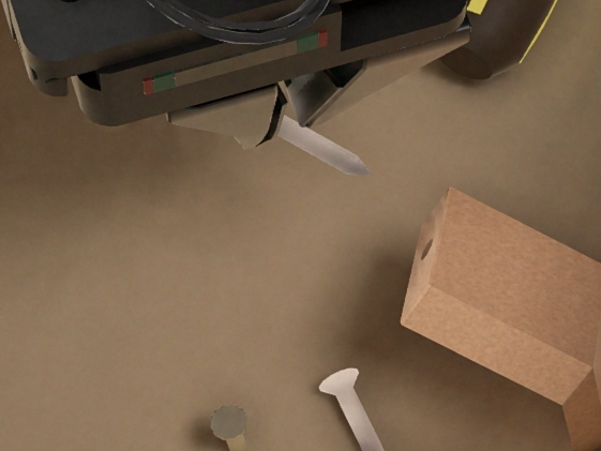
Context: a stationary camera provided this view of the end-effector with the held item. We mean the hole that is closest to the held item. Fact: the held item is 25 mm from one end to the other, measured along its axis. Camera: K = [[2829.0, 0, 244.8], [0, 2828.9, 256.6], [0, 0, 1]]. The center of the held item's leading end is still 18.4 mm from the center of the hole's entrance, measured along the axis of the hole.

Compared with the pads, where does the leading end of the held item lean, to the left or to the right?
Right
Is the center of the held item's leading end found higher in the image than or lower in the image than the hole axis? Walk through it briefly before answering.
Leading end at (370,175), hole at (427,249)
Gap along the axis ≈ 18.4 mm
Pushed straight in, it lands at (449,215)
Its miss has a component of 40.4 px toward the top of the picture
Scale that way ≈ 4.88 px/mm
Offset = 40.4 / 4.88 = 8.3 mm
Answer: Higher
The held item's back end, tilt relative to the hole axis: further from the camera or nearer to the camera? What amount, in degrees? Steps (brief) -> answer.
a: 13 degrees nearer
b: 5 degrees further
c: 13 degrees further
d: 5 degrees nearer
If it were straight, the held item would be seen about 80° from end-on
It's seen about 93° from end-on
Its back end leans 93 - 80 = 13° further from the camera, so its leading end points nearer to the camera
Answer: c
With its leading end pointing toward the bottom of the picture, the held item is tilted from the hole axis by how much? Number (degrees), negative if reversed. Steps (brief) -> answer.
Leading end at (370,175)
20 mm back along its center line: (284,127)
If it were straight, that would be at (283,131)
The difference has a component of 4.0 px toward the top of the picture
At about 4.93 px/mm, that's 4.0 / 4.93 = 0.8 mm
Its back end leans asin(0.8 / 20) = 2° that way, so its leading end points toward the bottom of the picture
Answer: +2
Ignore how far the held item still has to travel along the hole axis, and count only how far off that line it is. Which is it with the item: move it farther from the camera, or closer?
Move it farther from the camera, 4.3 mm.
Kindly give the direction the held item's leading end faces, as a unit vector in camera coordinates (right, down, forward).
[0.87, 0.49, -0.08]
